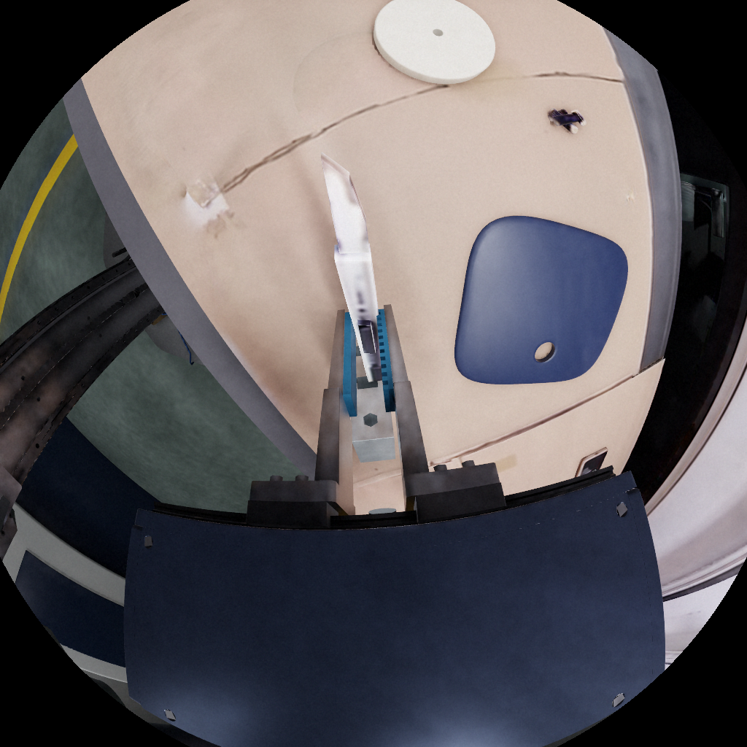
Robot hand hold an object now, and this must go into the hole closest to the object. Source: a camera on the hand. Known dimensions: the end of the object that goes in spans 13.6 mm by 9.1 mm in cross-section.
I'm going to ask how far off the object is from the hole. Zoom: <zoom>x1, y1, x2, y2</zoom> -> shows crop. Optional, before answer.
<zoom>310, 310, 420, 420</zoom>
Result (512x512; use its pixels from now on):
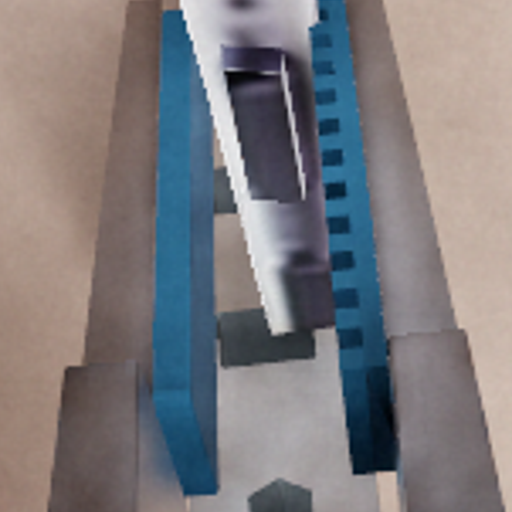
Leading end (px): [311, 306]
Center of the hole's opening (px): [266, 335]
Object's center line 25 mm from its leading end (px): [300, 242]
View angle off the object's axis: 21°
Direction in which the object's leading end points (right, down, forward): [0.07, 0.37, 0.93]
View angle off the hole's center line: 35°
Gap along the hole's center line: 5.7 mm
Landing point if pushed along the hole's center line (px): [314, 327]
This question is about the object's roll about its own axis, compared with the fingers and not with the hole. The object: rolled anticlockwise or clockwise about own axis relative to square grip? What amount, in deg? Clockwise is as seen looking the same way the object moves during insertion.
0°
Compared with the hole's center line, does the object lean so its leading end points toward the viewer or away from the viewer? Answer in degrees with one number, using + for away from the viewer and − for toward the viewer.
14
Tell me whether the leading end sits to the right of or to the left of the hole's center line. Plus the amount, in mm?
Right, 7.9 mm
